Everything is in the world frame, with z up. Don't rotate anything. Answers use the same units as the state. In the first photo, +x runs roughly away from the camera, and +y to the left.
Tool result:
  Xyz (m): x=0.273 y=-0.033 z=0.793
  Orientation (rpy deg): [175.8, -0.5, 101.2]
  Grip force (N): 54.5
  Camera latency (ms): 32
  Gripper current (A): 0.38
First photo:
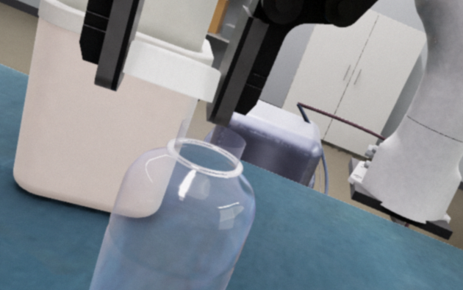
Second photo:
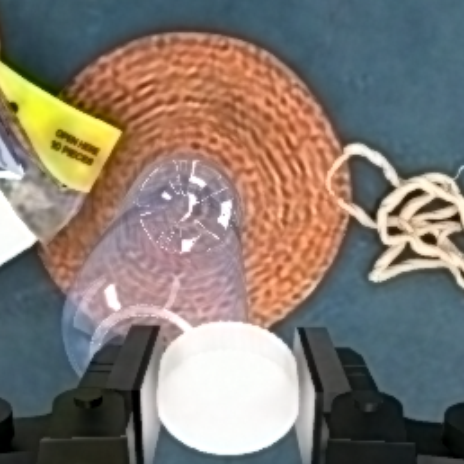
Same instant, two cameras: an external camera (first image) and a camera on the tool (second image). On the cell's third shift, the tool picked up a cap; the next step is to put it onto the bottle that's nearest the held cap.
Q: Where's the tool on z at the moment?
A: 0.793

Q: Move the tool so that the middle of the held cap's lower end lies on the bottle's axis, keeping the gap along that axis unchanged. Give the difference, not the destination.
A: x=0.012 y=-0.019 z=0.000
